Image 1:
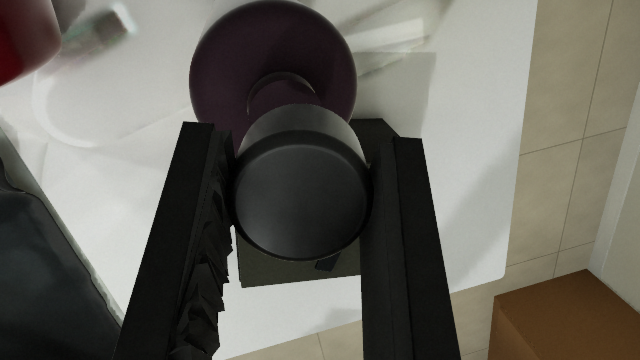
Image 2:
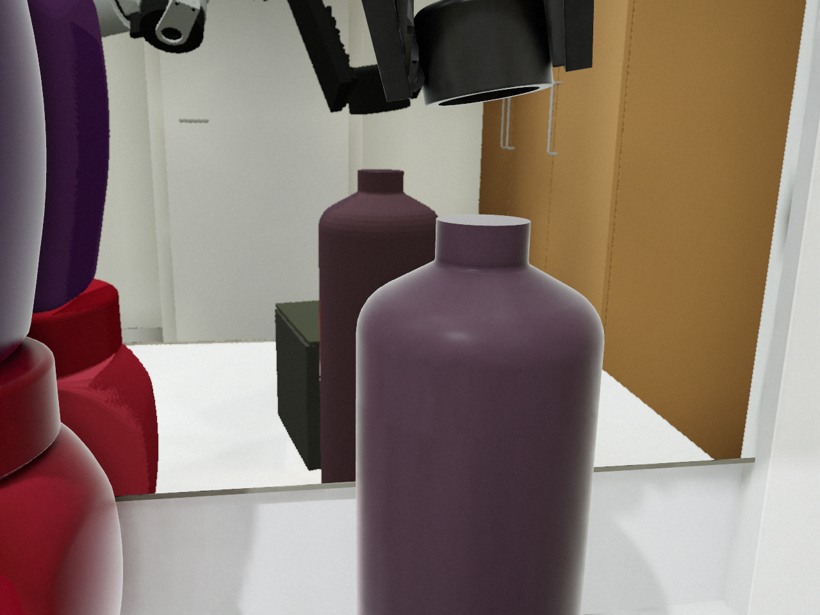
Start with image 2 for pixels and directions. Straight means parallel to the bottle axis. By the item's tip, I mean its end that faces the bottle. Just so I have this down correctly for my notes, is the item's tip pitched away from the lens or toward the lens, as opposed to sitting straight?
Toward
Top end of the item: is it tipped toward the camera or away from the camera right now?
away
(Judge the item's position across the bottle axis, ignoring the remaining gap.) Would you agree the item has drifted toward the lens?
Yes
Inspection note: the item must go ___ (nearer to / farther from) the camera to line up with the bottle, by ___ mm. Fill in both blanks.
Farther from, 2 mm
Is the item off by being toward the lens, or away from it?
Toward the lens, 2 mm.
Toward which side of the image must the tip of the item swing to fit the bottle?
Left
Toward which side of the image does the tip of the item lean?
Right
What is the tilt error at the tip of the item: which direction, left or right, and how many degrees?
Right, 10°
